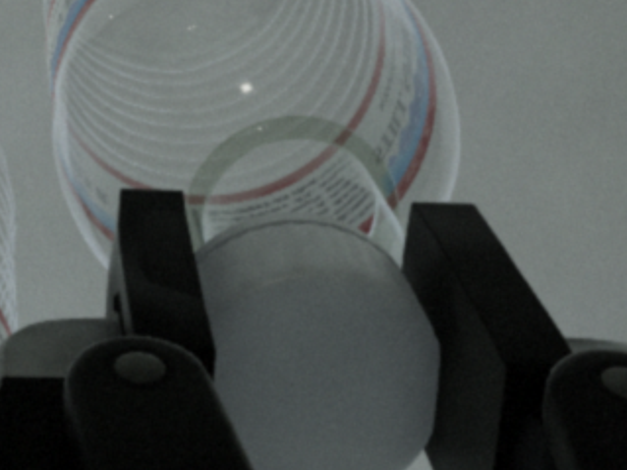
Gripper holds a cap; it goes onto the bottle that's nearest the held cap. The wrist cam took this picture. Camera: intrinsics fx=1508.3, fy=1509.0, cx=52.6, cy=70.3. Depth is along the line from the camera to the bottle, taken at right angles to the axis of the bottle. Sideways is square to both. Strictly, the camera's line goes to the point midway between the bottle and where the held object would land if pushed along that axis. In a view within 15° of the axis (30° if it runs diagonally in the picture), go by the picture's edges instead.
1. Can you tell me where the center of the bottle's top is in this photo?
(292,220)
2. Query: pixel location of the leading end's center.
(287,332)
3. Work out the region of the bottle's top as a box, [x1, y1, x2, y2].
[184, 118, 398, 318]
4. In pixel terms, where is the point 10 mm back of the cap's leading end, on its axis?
(303,374)
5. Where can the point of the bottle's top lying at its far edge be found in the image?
(329,309)
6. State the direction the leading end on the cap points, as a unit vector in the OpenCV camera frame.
[-0.02, -0.27, 0.96]
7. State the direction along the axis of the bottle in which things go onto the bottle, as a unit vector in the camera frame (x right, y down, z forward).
[-0.04, -0.32, 0.95]
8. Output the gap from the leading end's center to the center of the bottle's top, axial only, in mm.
41.3
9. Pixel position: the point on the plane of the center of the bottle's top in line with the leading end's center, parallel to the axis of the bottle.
(232,186)
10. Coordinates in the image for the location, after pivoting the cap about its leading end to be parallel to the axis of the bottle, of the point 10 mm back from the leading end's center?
(305,378)
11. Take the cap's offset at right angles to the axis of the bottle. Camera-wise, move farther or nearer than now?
Farther
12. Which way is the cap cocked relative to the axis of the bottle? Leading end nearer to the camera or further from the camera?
Further
